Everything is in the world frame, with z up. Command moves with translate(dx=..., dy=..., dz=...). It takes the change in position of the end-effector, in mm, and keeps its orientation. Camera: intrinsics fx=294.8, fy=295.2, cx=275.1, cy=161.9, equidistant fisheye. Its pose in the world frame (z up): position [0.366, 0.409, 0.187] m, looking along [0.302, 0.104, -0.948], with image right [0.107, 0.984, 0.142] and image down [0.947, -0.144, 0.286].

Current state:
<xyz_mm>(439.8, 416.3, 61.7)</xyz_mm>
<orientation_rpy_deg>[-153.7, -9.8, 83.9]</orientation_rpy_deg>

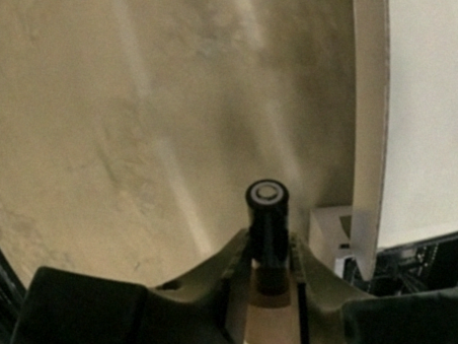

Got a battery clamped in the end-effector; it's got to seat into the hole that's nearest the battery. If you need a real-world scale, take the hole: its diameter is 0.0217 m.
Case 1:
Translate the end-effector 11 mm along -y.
translate(dx=0.0, dy=-11.0, dz=0.0)

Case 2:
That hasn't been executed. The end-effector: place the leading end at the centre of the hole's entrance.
translate(dx=6.3, dy=-0.4, dz=0.7)

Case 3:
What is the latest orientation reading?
[-153.7, -9.8, 83.9]
